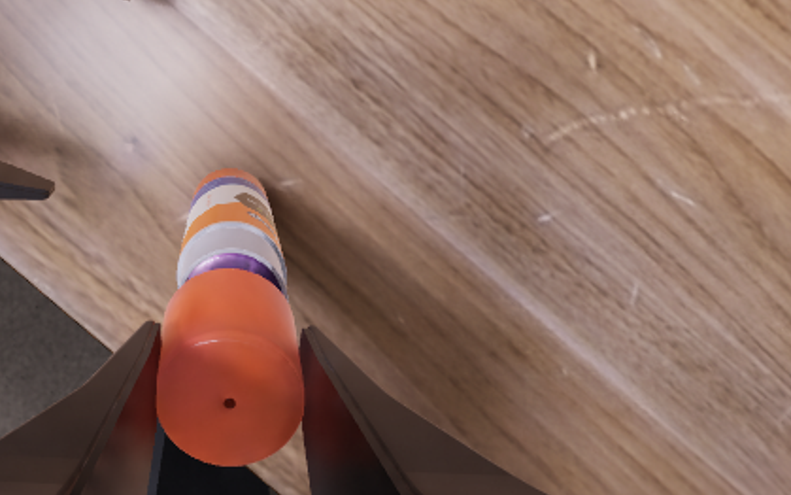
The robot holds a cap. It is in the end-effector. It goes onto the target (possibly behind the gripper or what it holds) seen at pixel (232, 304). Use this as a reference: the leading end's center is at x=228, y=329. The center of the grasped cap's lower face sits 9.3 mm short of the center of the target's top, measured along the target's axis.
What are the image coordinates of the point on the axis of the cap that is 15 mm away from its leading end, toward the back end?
x=229, y=371
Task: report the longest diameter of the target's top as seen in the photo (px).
113
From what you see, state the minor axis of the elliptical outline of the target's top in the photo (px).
109
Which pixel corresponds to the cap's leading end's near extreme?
x=227, y=267
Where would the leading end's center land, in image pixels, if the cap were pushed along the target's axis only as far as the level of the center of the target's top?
x=228, y=312
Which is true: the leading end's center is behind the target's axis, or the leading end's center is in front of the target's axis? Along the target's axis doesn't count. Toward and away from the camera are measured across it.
behind
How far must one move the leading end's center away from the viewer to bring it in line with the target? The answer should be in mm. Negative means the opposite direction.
-1.8
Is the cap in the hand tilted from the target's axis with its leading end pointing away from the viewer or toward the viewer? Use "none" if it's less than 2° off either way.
toward
